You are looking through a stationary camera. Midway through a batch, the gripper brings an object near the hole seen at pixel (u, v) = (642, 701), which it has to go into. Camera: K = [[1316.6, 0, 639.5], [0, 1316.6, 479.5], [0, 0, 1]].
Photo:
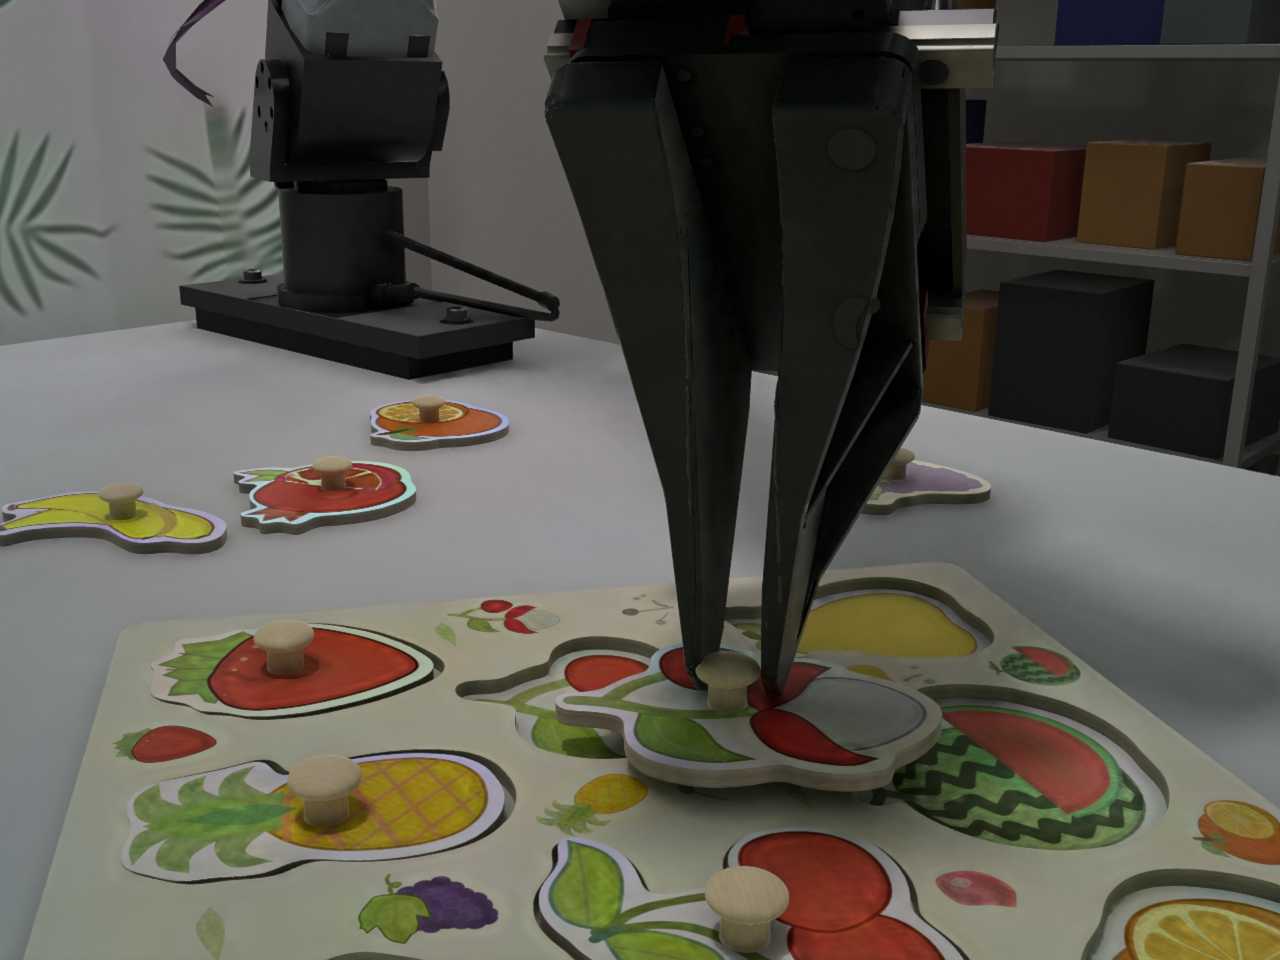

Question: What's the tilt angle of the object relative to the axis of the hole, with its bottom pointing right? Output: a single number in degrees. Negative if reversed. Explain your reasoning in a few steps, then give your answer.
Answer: Bottom at [748, 723]
10 mm back along its center line: [749, 679]
If it were straight, that would be at [750, 679]
The difference has a component of 0.7 px left
At about 4.98 px/mm, that's 0.7 / 4.98 = 0.1 mm
Its back end leans asin(0.1 / 10) = 1° that way, so its bottom points right
So: 1

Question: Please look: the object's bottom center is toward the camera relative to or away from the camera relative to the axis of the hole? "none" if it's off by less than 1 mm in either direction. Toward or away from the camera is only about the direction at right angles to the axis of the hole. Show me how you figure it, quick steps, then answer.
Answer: Bottom at [748, 723], hole at [642, 701]
Gap along the axis ≈ 4.3 mm
Pushed straight in, it lands at [747, 742]
Its miss has a component of 37.3 px toward the camera
Scale that way ≈ 2.21 px/mm
Offset = 37.3 / 2.21 = 16.9 mm
So: toward

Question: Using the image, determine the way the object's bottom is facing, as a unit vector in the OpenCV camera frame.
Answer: [0.00, 0.95, 0.30]
